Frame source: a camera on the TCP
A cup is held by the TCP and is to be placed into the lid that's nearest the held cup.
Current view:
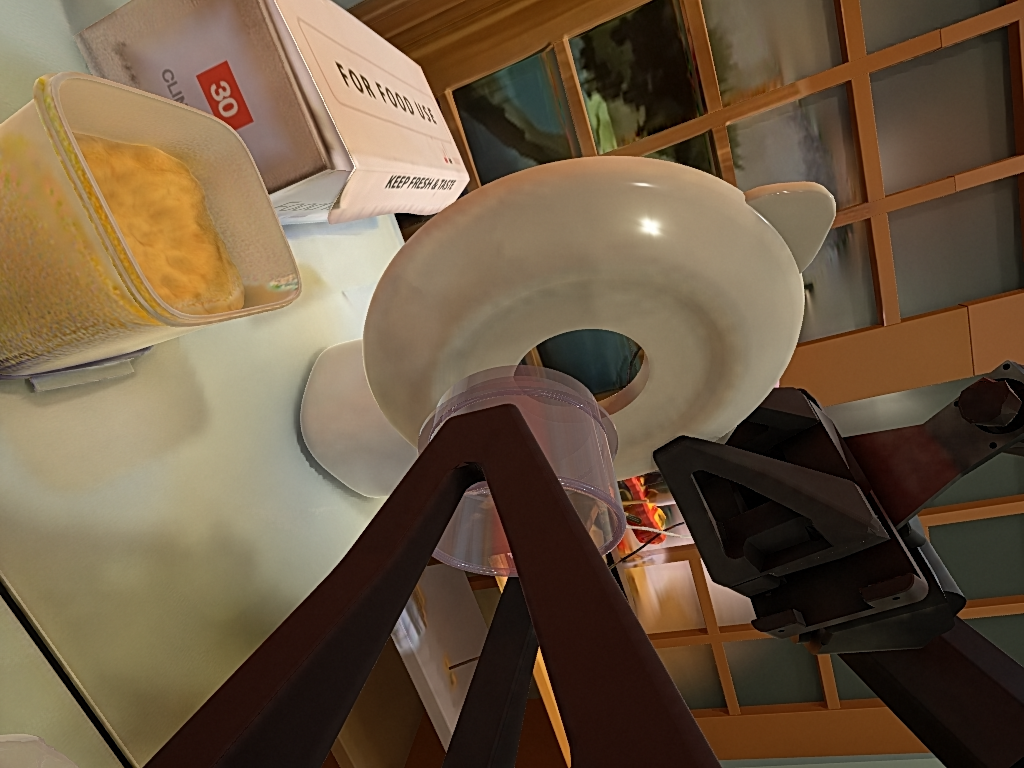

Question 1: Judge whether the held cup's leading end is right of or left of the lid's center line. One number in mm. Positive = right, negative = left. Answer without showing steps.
-19
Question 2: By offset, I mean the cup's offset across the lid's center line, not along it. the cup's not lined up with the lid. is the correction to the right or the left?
to the right
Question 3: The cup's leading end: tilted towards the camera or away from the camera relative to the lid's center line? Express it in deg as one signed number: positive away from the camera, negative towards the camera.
1
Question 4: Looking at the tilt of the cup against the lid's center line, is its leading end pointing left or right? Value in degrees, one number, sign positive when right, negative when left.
2
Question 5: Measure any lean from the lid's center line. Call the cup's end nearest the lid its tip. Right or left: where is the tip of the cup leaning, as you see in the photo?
right
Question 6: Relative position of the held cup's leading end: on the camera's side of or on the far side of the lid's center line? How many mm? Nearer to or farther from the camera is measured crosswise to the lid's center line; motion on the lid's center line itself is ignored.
26 mm to the camera's side
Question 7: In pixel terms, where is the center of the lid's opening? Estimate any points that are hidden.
(583, 395)
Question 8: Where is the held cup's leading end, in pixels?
(517, 423)
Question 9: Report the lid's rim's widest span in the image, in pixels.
296
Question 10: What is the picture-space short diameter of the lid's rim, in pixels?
194
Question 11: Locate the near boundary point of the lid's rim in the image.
(575, 276)
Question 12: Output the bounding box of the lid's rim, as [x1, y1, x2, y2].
[439, 274, 731, 473]
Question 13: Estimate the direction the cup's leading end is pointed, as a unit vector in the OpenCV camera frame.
[-0.02, -0.73, 0.68]
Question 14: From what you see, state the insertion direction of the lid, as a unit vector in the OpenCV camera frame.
[-0.05, -0.73, 0.68]
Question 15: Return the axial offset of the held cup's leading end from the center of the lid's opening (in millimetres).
28
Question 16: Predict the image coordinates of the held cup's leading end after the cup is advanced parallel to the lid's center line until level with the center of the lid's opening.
(511, 345)
